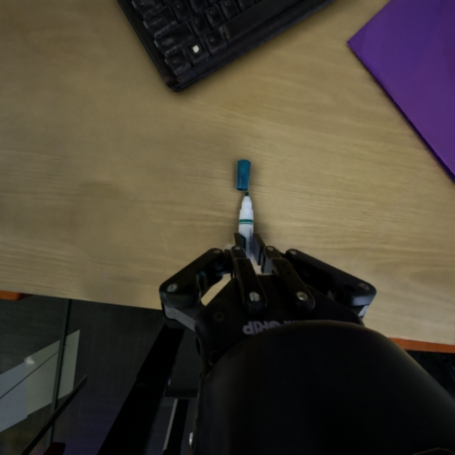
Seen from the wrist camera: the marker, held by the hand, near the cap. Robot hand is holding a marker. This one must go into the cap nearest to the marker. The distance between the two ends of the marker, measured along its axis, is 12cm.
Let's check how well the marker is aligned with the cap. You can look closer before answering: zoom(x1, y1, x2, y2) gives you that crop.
zoom(210, 140, 310, 240)
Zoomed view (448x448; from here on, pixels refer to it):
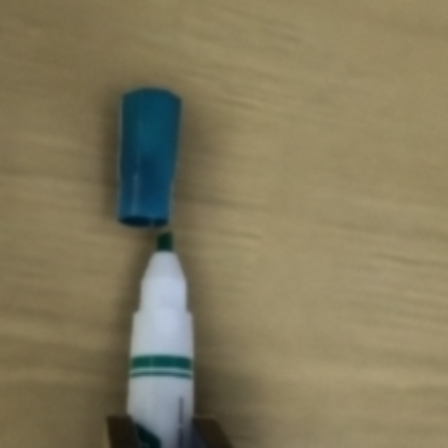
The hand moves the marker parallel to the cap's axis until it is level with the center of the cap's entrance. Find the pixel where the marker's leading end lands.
(166, 226)
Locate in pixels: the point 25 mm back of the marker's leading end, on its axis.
(164, 317)
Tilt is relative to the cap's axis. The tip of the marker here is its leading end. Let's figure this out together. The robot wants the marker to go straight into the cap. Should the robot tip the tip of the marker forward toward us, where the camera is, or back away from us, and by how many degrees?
Forward toward us, 7 degrees.
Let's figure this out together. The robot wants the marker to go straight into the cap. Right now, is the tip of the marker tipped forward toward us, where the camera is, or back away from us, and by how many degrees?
Back away from us, 7 degrees.
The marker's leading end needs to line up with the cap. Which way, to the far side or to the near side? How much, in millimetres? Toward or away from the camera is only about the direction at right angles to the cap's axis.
Can't tell exactly from this view: somewhere between 10.0 mm to the near side and 1.0 mm to the far side. A closer look or another angle would help.
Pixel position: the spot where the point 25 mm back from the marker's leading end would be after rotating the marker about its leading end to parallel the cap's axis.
(160, 319)
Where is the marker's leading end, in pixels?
(166, 230)
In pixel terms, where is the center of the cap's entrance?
(143, 222)
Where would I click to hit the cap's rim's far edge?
(143, 227)
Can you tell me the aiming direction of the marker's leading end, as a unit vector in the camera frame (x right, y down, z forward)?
[0.04, -0.99, 0.10]
